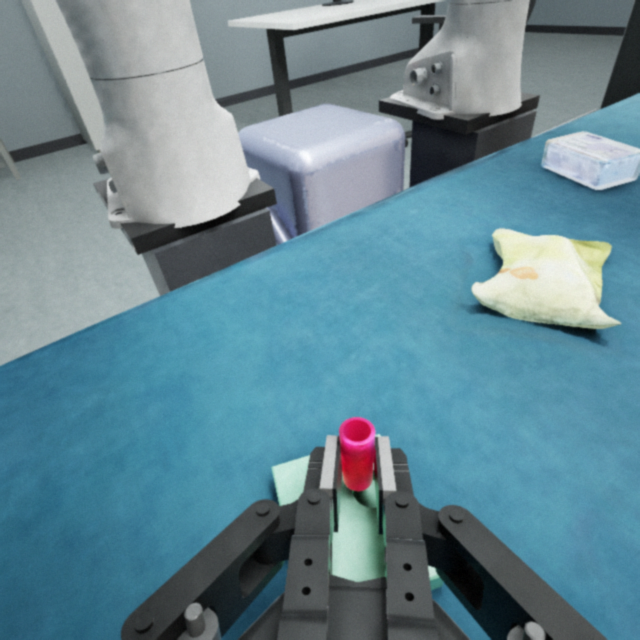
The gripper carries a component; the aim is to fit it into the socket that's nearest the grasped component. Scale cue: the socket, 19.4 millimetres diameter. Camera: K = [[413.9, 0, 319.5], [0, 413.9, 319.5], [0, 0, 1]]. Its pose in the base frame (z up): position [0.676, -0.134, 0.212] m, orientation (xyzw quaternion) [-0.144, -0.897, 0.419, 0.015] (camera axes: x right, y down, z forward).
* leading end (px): (357, 478)
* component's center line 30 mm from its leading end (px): (357, 438)
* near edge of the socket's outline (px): (372, 507)
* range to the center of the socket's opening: 22.2 cm
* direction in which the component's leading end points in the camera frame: [0.06, 0.82, 0.57]
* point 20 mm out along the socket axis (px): (370, 466)
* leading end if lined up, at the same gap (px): (371, 483)
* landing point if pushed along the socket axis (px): (358, 483)
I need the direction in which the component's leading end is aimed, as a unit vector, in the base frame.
[0.06, 0.09, -0.99]
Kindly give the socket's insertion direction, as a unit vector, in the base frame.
[0.00, 0.00, -1.00]
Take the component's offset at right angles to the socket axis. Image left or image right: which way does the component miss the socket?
Image left
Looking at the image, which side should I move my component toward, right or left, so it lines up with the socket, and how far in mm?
Right, 6.5 mm
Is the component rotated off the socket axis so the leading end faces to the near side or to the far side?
near side
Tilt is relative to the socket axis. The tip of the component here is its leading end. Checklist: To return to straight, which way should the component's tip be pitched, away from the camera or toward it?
The tip should be pitched 6° away from the camera.
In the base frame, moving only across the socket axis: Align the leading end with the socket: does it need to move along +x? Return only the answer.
no
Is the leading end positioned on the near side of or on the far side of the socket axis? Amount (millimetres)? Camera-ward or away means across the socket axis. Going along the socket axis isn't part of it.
far side, 2.5 mm
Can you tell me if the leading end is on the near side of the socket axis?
no
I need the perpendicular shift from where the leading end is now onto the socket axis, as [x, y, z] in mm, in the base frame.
[-5.4, 4.4, 0.0]
